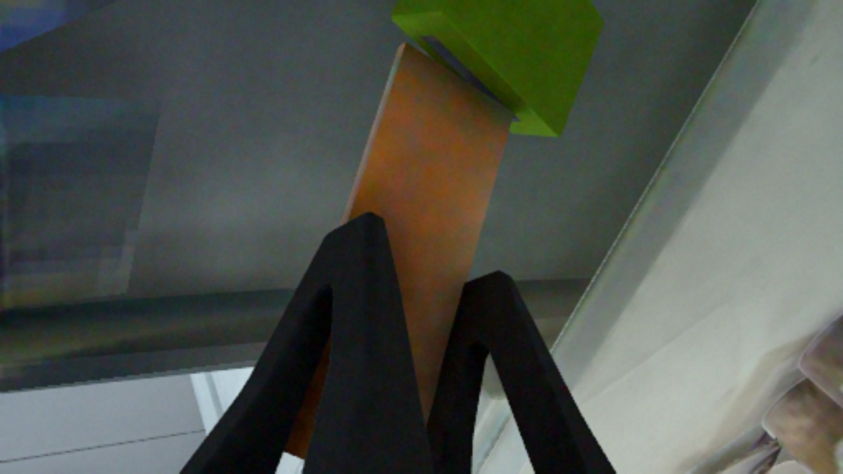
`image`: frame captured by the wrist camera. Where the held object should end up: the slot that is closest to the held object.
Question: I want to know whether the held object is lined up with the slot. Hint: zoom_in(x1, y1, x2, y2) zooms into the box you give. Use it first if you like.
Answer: zoom_in(270, 0, 630, 360)
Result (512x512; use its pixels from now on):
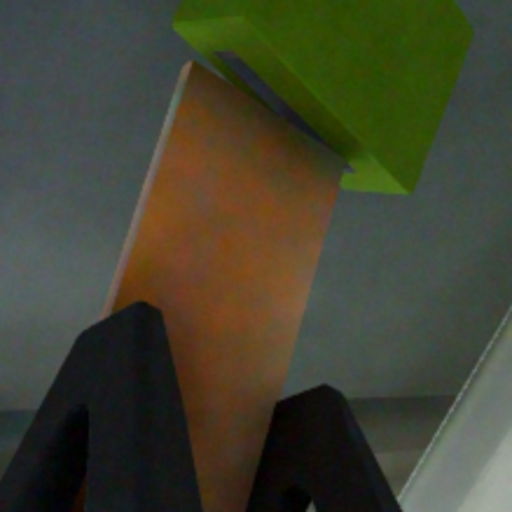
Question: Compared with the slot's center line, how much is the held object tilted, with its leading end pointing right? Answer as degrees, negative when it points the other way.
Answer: -5.2
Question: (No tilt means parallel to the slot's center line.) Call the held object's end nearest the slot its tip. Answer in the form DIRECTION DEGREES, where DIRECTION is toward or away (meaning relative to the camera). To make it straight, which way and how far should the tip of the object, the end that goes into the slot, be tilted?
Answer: toward 5.6
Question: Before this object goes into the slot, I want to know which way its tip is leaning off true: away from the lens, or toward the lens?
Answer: Away from the lens
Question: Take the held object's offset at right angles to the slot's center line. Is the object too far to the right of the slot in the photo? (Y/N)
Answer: N
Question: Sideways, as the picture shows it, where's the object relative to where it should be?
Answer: Too far left
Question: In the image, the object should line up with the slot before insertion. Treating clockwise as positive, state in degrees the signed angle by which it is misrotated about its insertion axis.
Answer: -16.5°
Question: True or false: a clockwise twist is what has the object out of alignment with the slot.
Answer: False
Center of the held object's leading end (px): [268, 113]
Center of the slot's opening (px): [291, 117]
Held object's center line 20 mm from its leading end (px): [234, 226]
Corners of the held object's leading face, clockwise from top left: [182, 65], [193, 59], [347, 157], [335, 161]
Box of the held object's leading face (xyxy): [182, 59, 347, 161]
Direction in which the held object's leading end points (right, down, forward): [0.28, -0.93, 0.24]
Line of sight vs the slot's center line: 67.2°
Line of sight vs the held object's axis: 61.9°
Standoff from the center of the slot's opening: 0.8 mm
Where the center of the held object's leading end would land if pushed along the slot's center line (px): [270, 109]
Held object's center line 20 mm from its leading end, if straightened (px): [221, 226]
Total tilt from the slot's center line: 7.6°
